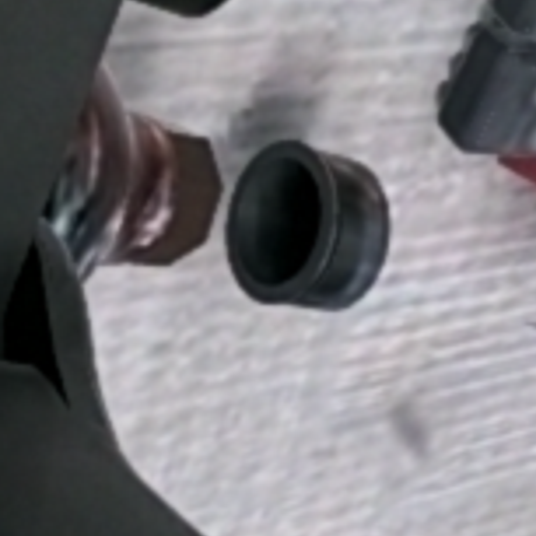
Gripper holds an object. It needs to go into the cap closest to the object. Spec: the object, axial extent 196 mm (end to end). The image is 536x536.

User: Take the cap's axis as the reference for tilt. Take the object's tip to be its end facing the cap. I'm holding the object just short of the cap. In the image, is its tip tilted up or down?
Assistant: Up

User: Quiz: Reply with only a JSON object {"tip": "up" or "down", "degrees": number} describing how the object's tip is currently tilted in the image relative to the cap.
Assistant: {"tip": "up", "degrees": 3}

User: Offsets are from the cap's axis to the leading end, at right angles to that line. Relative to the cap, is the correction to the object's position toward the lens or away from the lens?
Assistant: Away from the lens

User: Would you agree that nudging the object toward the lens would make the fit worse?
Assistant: Yes

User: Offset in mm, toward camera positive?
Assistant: 1.8 mm

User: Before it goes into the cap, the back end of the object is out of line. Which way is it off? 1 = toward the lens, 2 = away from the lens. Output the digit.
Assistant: 1

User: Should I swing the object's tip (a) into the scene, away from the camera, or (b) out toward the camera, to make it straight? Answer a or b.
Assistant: b
